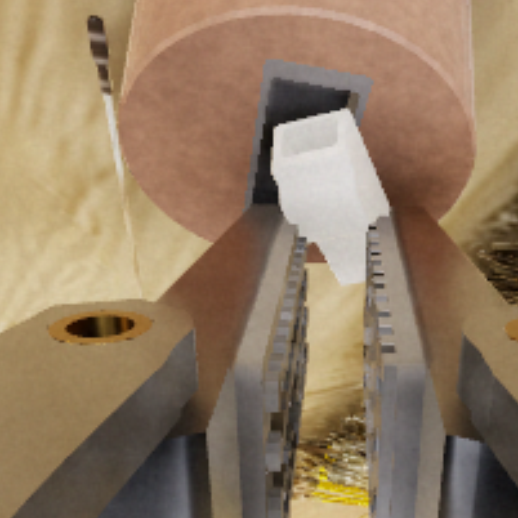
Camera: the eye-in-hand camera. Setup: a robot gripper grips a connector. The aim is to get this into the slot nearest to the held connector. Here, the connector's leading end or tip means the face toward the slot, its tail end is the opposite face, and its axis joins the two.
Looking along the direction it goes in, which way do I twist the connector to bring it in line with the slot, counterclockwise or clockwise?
Twist it 30° clockwise.

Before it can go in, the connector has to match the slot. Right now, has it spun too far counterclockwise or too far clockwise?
counterclockwise

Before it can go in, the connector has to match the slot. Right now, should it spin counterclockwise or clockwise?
clockwise

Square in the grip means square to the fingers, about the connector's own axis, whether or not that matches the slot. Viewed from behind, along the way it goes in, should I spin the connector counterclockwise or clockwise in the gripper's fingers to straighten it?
clockwise

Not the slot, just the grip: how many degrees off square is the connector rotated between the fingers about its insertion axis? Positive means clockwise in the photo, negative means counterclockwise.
-19°

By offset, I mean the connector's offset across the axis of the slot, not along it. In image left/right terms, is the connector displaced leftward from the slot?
No

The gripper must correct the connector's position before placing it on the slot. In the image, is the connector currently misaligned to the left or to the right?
To the right

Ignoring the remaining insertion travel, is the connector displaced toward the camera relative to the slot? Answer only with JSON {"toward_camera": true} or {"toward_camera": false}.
{"toward_camera": false}

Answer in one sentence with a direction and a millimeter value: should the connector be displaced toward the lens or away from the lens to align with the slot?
It should be displaced 3.0 mm toward the lens.
